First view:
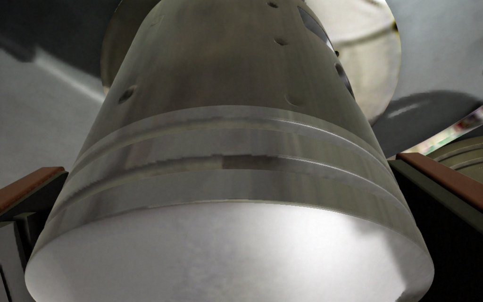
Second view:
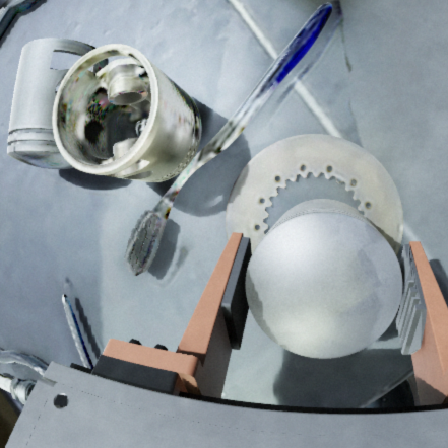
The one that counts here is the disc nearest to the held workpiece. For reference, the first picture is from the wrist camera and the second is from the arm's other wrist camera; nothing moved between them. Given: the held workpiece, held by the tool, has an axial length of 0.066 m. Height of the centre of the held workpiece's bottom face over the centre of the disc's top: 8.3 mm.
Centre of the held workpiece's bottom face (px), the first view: (233, 84)
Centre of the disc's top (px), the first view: (250, 103)
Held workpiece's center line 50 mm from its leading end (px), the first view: (233, 245)
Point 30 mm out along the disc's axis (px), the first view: (254, 175)
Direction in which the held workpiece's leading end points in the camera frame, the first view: [-0.02, -0.72, 0.69]
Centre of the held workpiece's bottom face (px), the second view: (323, 253)
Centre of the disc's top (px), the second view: (314, 223)
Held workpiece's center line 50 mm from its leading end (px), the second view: (323, 281)
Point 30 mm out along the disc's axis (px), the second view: (313, 226)
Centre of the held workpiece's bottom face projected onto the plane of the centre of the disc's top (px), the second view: (322, 251)
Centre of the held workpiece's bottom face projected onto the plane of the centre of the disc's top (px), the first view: (232, 66)
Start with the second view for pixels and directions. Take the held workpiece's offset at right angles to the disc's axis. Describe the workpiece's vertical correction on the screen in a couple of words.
Move it up
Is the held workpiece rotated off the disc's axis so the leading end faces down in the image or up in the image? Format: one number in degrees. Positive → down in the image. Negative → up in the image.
-5
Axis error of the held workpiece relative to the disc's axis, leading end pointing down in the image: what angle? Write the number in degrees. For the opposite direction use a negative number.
-5
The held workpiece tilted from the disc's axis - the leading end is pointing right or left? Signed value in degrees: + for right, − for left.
0
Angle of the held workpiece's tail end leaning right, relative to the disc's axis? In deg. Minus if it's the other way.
0
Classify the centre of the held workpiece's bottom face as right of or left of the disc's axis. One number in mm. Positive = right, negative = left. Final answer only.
5
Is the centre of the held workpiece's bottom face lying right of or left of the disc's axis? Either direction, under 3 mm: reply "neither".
Right
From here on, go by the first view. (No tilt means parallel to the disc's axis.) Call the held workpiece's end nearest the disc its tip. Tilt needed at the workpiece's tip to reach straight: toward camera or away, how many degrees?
Toward, 5°
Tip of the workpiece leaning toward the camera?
No
